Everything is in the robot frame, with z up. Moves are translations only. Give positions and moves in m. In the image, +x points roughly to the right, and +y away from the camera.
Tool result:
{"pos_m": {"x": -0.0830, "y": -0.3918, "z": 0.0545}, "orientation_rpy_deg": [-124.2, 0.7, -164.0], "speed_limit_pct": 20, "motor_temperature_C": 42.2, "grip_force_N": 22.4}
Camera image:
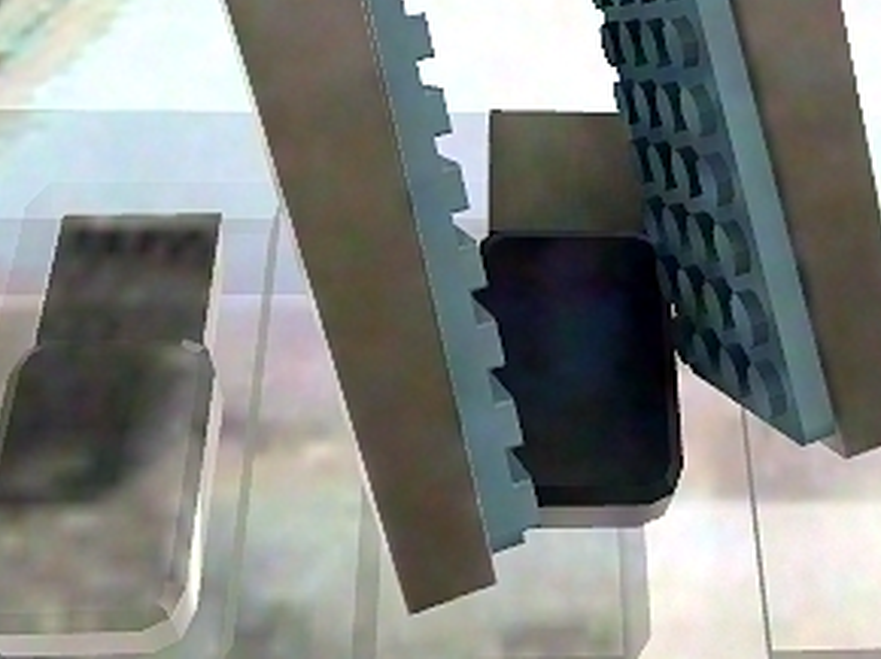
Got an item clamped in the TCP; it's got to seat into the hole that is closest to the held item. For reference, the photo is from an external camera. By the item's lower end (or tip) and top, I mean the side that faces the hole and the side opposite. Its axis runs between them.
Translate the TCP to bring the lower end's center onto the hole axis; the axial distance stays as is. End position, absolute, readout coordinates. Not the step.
{"x": -0.0877, "y": -0.3970, "z": 0.0545}

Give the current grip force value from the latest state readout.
22.4 N
